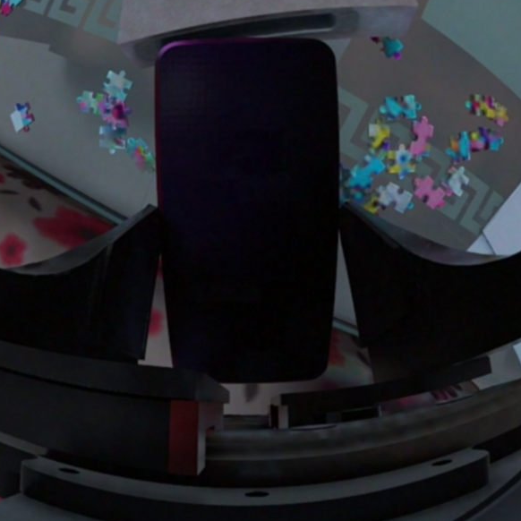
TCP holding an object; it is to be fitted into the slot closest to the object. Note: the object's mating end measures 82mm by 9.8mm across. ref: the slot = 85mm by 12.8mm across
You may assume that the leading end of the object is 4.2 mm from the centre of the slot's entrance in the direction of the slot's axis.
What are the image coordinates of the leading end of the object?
(245, 39)

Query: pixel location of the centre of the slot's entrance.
(244, 31)

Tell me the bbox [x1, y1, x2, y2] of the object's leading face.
[169, 35, 322, 45]

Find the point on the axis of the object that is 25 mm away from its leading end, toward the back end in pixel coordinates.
(246, 91)

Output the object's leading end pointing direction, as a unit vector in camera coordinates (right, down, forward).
[-0.02, -0.99, -0.10]

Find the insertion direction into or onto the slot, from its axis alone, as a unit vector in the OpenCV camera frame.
[-0.08, -0.97, 0.23]

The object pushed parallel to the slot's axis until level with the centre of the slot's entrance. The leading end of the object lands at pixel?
(244, 32)

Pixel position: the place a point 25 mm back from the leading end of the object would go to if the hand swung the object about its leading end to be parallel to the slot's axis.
(250, 85)

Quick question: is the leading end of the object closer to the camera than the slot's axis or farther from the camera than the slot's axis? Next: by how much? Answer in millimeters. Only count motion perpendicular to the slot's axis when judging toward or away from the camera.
0.2 mm farther

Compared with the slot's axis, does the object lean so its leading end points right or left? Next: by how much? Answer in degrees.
5° right

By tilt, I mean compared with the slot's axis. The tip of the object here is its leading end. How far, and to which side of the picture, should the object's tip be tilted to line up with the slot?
5° to the left

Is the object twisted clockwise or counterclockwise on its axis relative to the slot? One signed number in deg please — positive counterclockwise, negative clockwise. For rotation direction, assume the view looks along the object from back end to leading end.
-7

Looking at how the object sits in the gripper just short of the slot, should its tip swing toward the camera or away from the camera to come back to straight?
Its tip should swing 19° away from the camera.

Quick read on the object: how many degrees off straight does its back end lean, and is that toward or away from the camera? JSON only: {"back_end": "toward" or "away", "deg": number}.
{"back_end": "away", "deg": 19}
